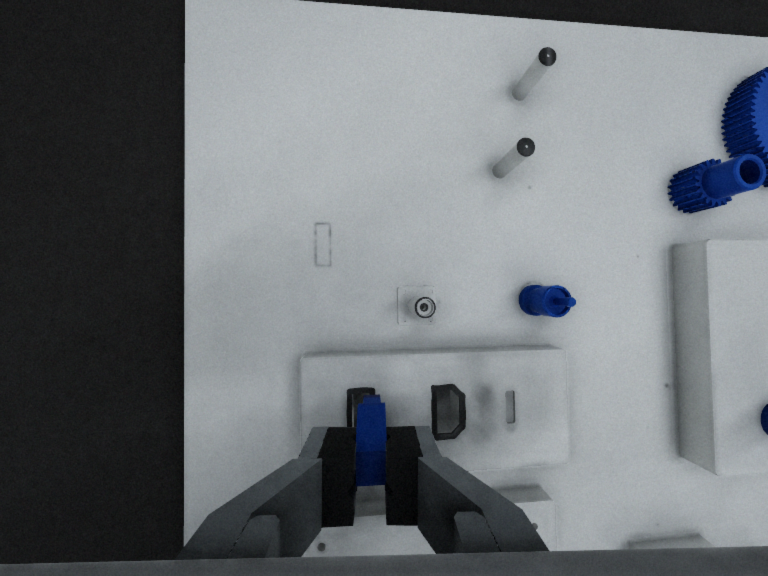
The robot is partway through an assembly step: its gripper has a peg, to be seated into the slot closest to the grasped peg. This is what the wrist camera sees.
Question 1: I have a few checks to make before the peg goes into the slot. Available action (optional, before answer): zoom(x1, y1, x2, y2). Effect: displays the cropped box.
zoom(310, 330, 470, 490)
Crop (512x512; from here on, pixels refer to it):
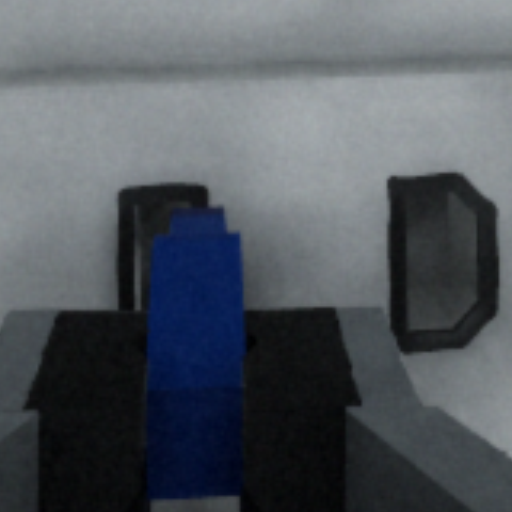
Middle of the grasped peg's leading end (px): [199, 282]
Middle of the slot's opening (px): [163, 278]
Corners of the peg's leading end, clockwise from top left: [171, 208], [224, 206], [227, 356], [174, 359]
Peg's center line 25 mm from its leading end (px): [197, 432]
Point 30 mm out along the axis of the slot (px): [158, 447]
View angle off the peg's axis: 28°
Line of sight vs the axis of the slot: 27°
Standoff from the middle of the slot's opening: 6 mm
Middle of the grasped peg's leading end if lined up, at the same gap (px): [163, 302]
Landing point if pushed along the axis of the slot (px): [198, 259]
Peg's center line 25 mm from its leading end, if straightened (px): [208, 425]
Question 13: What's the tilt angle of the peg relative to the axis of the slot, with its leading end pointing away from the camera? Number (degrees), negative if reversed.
-1
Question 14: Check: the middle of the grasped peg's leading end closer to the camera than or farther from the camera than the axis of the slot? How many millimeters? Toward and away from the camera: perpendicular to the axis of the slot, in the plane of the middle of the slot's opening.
Closer, 2 mm
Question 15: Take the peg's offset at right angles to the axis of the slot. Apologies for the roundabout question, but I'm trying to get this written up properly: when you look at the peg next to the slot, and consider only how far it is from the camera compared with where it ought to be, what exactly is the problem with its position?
It's too close to the camera
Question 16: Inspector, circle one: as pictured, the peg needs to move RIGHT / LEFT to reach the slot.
Left
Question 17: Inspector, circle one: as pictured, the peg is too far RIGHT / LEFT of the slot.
Right
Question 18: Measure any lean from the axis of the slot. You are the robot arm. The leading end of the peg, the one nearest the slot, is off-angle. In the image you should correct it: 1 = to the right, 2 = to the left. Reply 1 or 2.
2
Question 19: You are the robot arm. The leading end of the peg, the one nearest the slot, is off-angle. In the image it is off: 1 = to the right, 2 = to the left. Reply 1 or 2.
1
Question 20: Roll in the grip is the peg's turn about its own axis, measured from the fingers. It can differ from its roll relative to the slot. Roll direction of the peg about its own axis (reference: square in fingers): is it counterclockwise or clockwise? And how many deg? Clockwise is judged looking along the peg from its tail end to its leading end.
Counterclockwise, 2°
